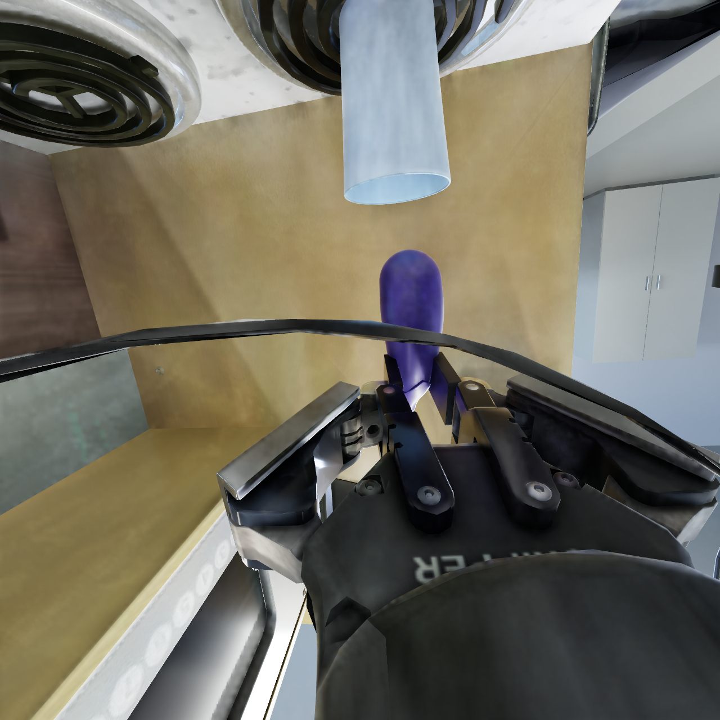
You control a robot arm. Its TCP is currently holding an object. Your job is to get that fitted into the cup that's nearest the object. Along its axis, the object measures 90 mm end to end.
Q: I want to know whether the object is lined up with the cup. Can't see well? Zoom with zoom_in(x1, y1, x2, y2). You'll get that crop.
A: zoom_in(240, 140, 570, 470)
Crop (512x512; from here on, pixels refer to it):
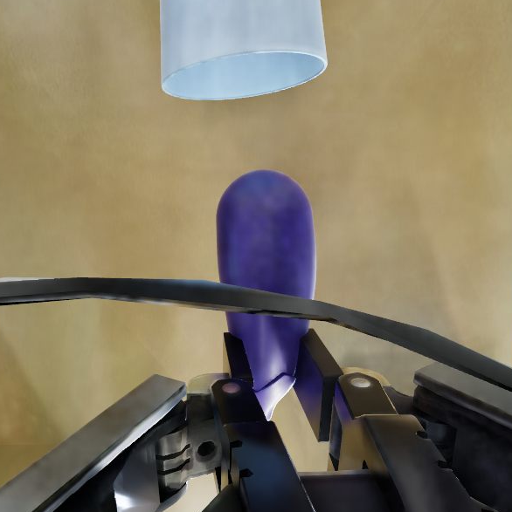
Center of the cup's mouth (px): (242, 79)
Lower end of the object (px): (260, 169)
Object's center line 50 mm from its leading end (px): (267, 324)
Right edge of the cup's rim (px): (323, 67)
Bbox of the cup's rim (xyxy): [165, 52, 323, 99]
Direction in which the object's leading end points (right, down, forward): [-0.10, -0.95, -0.31]
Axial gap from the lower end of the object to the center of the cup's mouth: 2.60 cm
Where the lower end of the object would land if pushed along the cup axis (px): (254, 77)
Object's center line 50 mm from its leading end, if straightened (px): (269, 327)

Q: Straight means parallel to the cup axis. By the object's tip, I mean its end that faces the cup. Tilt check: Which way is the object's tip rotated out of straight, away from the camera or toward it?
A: The tip is rotated 4° toward the camera.

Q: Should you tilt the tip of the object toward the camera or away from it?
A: away

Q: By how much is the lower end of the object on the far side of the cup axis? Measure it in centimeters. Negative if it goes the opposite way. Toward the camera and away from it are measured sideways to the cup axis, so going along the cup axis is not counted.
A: -0.04
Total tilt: 4°
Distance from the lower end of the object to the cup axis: 0.35 cm
